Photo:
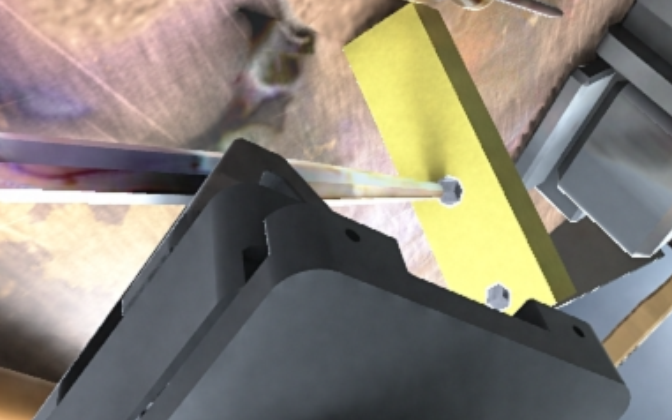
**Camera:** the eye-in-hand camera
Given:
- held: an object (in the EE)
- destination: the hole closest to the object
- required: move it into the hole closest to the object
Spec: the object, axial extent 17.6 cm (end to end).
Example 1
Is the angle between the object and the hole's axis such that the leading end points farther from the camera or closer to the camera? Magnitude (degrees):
6° closer
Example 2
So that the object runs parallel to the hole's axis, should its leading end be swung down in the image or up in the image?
up
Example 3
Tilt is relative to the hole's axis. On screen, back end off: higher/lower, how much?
Higher, 4°
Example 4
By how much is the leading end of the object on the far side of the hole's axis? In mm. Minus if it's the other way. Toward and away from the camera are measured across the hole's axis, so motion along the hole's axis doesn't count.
5
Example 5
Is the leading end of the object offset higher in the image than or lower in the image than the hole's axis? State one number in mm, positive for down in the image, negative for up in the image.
0
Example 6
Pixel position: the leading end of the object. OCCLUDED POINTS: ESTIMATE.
(436,191)
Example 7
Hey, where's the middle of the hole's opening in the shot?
(449,191)
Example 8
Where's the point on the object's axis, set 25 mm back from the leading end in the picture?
(396,189)
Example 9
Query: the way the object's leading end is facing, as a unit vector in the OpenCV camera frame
[0.53, 0.16, 0.84]
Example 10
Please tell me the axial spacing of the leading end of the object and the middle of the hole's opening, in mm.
1
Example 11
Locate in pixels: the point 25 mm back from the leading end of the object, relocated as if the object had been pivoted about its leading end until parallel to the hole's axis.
(403,193)
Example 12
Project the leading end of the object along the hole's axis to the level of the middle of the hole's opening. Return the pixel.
(437,191)
